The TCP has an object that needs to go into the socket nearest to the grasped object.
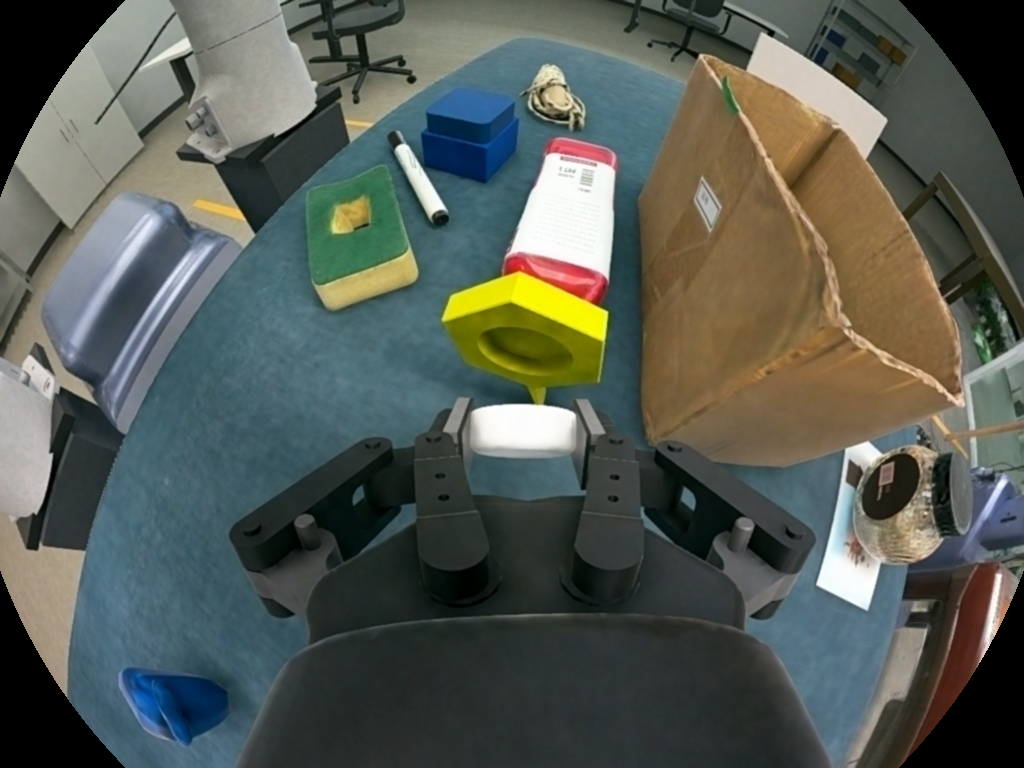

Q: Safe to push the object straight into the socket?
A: No. Tilt the object's tail end 12 degrees left and 5 degrees toward the camera, pivoting on its leading end. Shift the object 5.5 mm left and 3.1 mm away from the camera. Then push it straight in.
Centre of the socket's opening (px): (524, 353)
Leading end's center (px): (523, 416)
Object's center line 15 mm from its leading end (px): (522, 454)
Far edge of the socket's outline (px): (520, 372)
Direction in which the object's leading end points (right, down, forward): [0.03, -0.96, 0.28]
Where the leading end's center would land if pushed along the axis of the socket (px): (538, 353)
